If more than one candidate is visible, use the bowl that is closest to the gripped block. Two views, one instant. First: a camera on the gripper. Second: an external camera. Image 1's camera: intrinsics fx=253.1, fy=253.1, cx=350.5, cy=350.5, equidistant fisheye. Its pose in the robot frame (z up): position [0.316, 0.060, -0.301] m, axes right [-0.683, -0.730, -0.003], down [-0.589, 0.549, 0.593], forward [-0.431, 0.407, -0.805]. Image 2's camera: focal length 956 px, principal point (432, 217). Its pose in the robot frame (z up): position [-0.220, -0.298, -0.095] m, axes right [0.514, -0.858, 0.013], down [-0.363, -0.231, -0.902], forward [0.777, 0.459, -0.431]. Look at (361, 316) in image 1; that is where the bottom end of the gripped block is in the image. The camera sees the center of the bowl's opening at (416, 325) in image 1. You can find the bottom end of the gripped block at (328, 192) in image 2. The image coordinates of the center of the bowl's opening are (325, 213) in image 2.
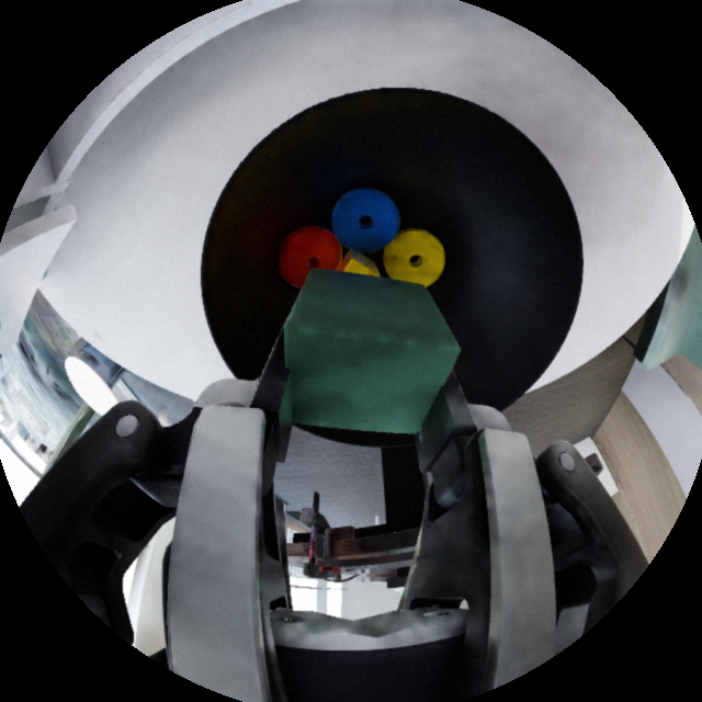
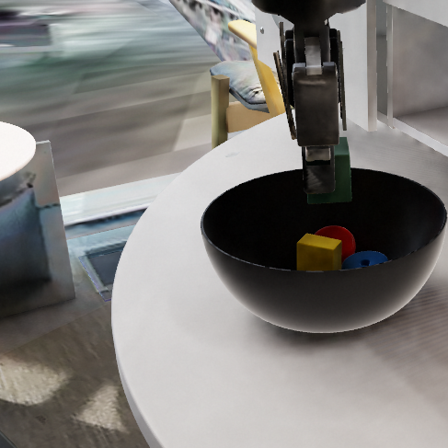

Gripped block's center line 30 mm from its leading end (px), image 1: (364, 376)
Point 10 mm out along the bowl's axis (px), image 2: (324, 200)
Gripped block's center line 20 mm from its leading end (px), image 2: (327, 167)
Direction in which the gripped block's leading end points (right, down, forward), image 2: [0.00, 0.91, 0.42]
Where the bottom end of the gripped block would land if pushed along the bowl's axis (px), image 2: (329, 200)
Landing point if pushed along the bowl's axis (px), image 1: (361, 308)
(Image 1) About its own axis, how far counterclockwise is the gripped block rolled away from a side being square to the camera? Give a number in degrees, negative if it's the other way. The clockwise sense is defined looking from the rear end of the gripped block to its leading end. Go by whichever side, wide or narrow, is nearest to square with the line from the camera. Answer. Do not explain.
-11.5
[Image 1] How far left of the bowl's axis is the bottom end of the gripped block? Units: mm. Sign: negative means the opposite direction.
18.4
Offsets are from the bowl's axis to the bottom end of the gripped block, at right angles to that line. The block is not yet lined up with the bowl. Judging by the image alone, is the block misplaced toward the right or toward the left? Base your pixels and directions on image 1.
Toward the left
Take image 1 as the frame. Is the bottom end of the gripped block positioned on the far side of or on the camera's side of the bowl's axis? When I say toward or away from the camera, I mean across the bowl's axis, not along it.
Camera's side
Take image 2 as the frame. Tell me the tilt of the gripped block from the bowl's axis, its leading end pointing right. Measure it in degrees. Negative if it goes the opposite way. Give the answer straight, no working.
0.9
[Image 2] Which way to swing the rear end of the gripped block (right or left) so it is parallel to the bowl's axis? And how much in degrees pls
Right, 0.9 degrees
